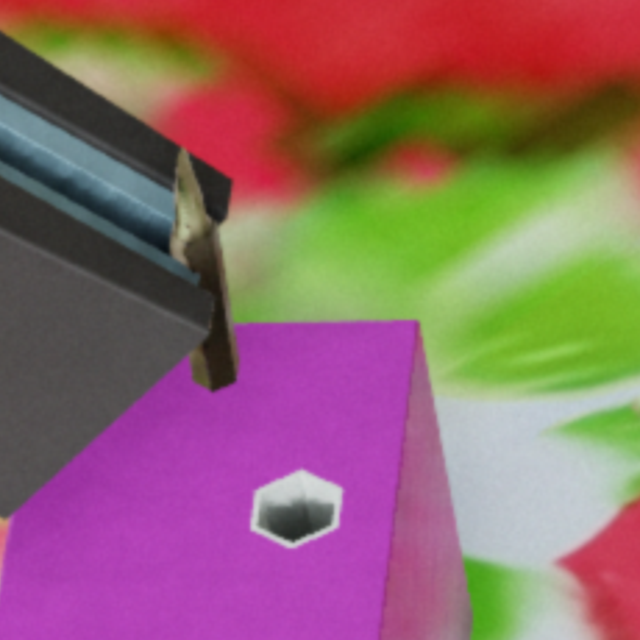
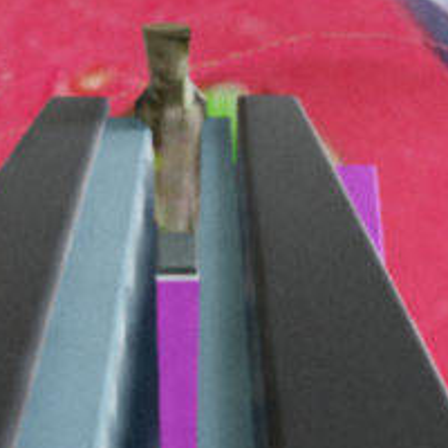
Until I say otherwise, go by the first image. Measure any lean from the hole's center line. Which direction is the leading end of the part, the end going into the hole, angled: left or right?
left
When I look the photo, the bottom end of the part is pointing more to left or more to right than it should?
left
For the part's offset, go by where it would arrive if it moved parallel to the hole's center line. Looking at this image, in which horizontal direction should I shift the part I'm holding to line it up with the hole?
To the right.
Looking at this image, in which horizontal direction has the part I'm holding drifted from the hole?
To the left.
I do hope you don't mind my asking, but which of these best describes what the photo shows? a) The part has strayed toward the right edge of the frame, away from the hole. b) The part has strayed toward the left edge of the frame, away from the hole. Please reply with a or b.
b
